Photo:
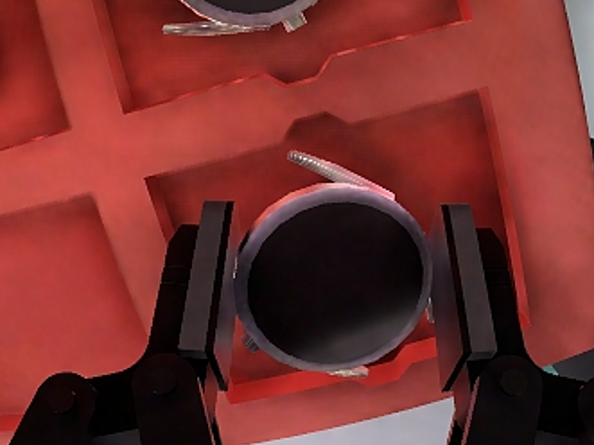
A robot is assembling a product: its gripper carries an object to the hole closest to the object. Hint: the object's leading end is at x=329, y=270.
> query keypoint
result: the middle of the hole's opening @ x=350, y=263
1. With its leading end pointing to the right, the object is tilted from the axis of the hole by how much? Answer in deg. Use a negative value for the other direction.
-8
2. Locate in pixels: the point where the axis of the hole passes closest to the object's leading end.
x=355, y=285
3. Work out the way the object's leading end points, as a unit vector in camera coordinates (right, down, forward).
[-0.18, -0.12, 0.98]
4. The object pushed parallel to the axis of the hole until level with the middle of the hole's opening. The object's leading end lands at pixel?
x=326, y=248
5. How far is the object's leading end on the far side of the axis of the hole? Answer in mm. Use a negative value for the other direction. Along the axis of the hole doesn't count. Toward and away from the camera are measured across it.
-5.1
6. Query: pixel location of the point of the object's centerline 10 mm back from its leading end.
x=337, y=286
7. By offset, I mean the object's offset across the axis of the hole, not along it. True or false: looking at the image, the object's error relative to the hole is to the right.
False
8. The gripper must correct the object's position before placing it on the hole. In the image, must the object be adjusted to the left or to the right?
To the right
